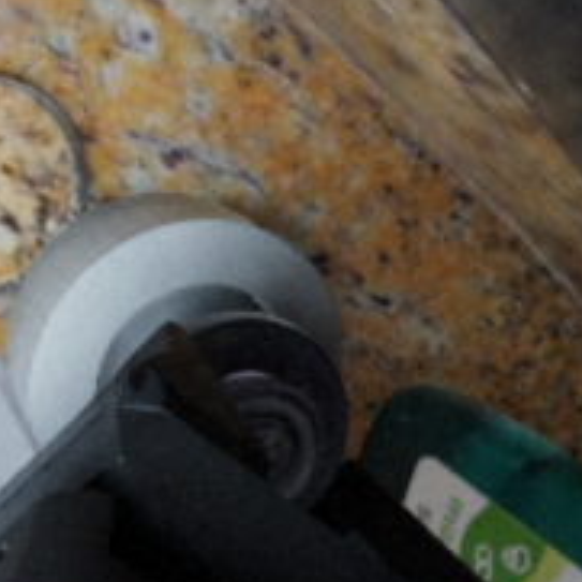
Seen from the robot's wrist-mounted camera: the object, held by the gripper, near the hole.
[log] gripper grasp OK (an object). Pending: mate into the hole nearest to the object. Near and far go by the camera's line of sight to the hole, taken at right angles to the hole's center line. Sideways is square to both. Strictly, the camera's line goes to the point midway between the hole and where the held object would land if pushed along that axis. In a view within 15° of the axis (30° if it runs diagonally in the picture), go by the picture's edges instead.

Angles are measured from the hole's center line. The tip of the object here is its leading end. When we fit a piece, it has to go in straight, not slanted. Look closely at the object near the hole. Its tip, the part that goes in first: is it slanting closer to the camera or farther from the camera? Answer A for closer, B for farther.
B
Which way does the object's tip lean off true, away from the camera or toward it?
Away
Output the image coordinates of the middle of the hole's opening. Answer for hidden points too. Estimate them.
(197, 385)
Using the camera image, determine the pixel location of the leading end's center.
(235, 425)
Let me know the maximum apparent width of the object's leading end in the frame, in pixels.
230
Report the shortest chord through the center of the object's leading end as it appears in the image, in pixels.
211
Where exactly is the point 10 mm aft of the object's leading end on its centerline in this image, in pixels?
(250, 437)
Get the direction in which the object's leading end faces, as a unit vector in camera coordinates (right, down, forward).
[-0.26, -0.03, 0.97]
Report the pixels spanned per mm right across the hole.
4.2
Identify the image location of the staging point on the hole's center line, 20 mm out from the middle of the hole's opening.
(230, 420)
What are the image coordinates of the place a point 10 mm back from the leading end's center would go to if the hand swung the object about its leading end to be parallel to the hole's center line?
(254, 446)
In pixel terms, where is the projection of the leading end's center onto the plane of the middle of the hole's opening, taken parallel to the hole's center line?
(196, 384)
